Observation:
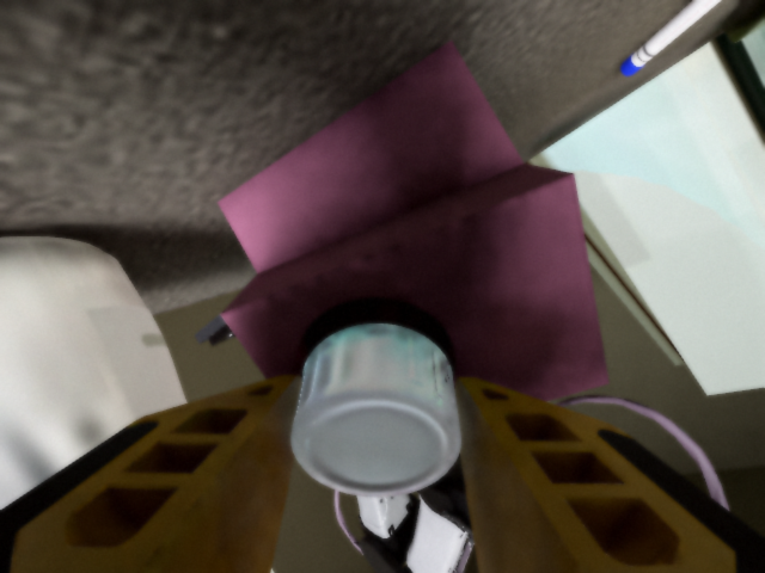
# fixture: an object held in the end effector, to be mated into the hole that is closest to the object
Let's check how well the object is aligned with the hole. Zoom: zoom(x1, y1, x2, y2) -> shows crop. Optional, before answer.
zoom(210, 210, 520, 520)
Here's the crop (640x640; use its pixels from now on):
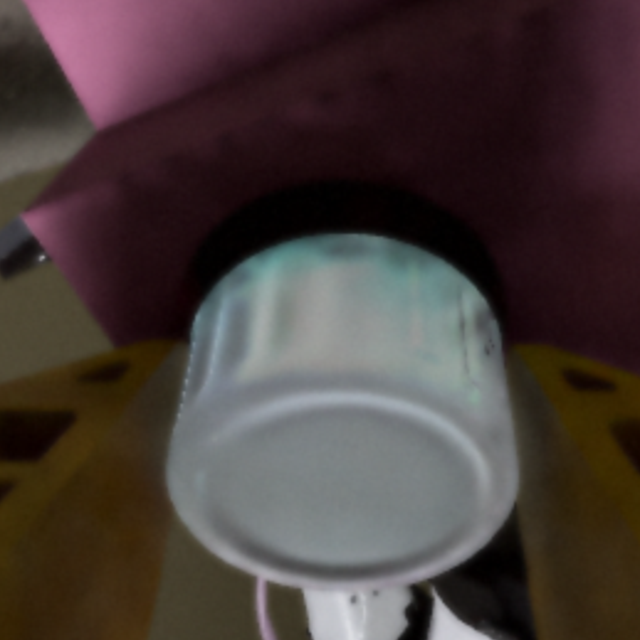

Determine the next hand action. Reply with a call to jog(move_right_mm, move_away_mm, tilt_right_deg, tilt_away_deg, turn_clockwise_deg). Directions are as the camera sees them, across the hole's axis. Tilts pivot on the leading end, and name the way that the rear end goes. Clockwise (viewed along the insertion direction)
jog(-0.6, -3.3, 0, -4, 0)

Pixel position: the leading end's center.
(345, 357)

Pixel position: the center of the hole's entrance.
(342, 326)

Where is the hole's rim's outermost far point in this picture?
(339, 446)

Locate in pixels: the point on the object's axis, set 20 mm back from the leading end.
(342, 476)

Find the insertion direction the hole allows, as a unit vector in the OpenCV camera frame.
[0.01, -0.42, 0.91]

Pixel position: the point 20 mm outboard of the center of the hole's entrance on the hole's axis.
(338, 429)

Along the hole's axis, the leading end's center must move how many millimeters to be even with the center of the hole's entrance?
3.0 mm

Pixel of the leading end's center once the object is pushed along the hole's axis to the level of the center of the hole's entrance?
(346, 344)

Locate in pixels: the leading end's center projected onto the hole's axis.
(342, 339)
